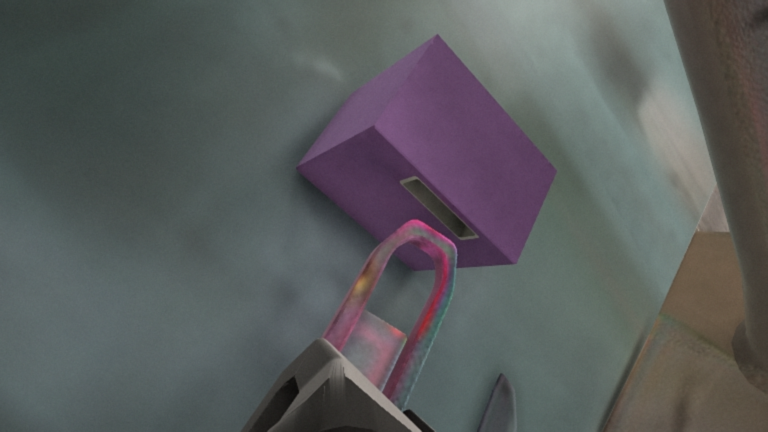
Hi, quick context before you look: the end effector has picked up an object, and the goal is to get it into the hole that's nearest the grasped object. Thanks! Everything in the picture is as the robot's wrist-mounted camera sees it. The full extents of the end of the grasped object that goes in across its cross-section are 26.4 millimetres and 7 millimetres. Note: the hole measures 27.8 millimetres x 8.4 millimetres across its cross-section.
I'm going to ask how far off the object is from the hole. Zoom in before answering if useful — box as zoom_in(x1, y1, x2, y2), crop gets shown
zoom_in(280, 60, 620, 400)
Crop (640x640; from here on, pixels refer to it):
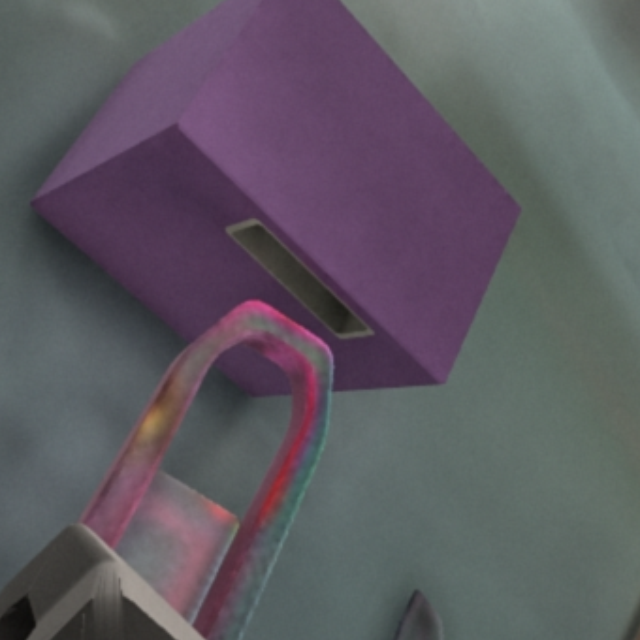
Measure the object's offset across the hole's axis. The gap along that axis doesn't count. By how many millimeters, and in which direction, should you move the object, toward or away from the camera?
3.4 mm away from the camera
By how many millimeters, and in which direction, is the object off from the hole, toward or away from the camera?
3.4 mm toward the camera
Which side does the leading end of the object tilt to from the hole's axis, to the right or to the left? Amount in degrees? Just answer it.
Left, 2°
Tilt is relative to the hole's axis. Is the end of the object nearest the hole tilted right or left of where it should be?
left
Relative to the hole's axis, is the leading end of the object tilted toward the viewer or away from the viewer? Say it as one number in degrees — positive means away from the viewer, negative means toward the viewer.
1
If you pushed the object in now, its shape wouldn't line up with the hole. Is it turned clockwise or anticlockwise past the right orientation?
It's turned anticlockwise past it.
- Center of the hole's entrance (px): [300, 282]
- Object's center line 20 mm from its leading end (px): [232, 432]
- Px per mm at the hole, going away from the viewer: 2.9
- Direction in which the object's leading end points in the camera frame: [0.45, -0.78, 0.44]
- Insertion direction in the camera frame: [0.47, -0.77, 0.43]
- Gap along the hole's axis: 10.4 mm
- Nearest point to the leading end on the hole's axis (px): [273, 330]
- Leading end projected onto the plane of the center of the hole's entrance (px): [313, 277]
